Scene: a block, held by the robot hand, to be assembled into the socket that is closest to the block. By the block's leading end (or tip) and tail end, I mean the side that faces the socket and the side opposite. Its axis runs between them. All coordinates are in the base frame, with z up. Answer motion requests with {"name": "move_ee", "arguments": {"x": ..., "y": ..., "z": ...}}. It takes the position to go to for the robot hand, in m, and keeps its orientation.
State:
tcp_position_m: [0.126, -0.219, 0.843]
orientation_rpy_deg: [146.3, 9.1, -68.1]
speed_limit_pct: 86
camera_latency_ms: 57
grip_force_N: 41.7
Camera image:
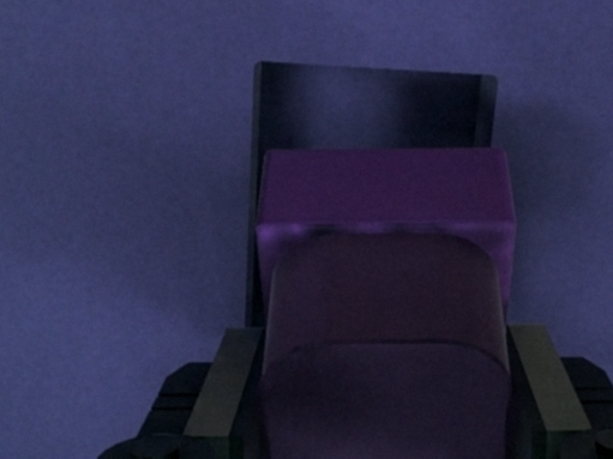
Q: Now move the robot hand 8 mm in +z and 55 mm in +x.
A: {"name": "move_ee", "arguments": {"x": 0.181, "y": -0.219, "z": 0.851}}
